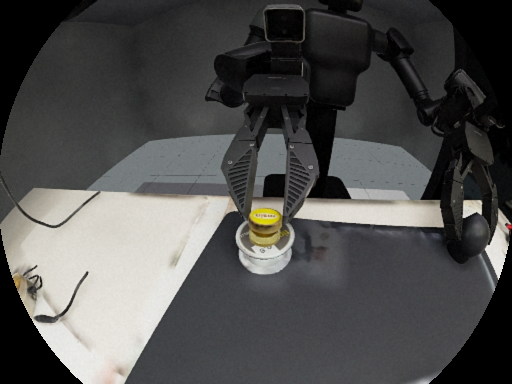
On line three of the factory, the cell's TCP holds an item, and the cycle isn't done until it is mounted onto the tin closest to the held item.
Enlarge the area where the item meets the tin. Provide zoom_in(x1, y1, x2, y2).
zoom_in(230, 190, 330, 290)
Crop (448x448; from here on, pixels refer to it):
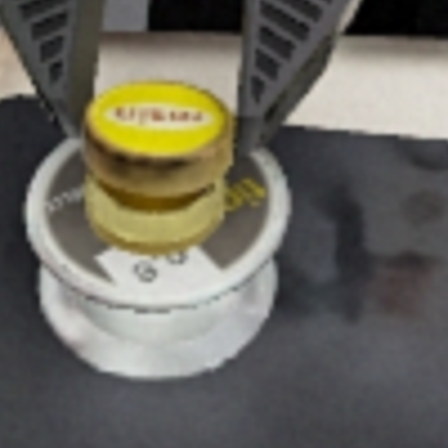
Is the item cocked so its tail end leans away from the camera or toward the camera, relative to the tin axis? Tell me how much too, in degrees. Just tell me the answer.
10 degrees away
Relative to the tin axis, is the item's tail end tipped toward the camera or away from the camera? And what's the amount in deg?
10 degrees away
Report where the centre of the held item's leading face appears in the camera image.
(157, 149)
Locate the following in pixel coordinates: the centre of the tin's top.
(155, 167)
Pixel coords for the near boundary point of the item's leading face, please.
(158, 196)
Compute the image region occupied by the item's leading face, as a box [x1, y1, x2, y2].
[82, 109, 232, 195]
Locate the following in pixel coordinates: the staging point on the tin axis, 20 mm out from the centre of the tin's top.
(155, 94)
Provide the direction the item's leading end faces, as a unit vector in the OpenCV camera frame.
[0.00, 0.90, 0.43]
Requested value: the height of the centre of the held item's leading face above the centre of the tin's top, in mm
5.7
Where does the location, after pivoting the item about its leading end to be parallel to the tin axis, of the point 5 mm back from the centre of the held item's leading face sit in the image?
(157, 131)
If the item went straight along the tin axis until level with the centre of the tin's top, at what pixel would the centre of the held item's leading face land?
(157, 168)
